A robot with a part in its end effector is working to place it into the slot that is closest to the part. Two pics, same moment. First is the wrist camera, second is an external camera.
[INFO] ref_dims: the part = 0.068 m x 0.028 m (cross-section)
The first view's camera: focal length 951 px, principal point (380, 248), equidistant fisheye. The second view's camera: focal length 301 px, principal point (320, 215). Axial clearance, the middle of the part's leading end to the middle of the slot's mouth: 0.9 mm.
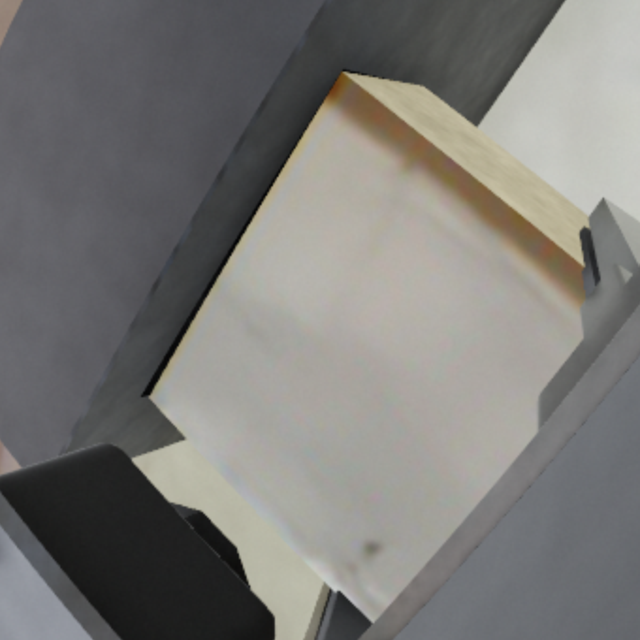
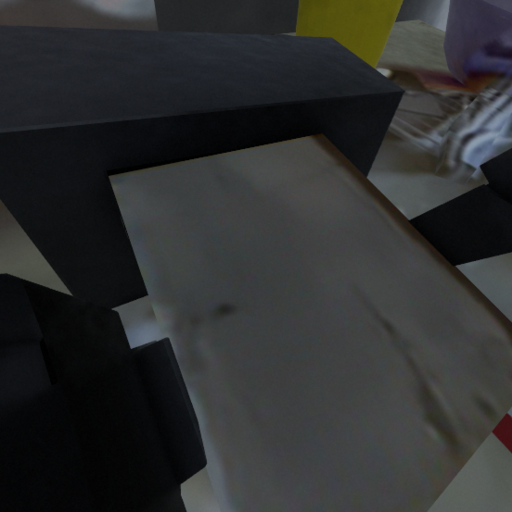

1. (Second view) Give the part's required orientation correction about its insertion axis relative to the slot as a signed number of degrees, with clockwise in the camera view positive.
2°
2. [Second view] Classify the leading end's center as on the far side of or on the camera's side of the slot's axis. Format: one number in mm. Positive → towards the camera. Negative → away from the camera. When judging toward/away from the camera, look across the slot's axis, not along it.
0.1
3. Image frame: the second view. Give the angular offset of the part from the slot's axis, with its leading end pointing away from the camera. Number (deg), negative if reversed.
0
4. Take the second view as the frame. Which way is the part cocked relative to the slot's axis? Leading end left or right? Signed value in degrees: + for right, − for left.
-1
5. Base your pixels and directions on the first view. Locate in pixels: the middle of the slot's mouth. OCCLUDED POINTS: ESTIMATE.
(279, 242)
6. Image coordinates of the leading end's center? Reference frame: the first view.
(283, 242)
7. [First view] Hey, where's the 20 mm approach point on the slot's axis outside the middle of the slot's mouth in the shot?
(360, 316)
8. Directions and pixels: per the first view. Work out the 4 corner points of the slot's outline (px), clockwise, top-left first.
(343, 68), (422, 86), (234, 371), (139, 397)
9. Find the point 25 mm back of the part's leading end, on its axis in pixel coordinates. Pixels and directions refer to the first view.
(385, 336)
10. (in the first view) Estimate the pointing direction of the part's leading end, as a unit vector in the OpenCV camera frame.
[-0.71, -0.62, 0.33]
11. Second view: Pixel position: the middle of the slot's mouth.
(232, 183)
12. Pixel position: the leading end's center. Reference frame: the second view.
(234, 183)
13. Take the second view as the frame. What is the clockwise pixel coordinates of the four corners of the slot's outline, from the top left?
(102, 171), (321, 134), (306, 190), (128, 240)
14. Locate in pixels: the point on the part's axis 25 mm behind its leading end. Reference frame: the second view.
(268, 235)
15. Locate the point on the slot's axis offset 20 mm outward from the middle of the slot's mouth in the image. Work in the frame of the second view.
(257, 223)
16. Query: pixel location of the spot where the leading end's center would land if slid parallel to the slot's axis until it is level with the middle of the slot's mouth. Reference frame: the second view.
(233, 182)
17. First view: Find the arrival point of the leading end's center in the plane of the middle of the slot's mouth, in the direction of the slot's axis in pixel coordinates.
(280, 239)
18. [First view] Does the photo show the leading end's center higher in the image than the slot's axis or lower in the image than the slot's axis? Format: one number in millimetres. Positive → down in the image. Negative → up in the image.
-0.4
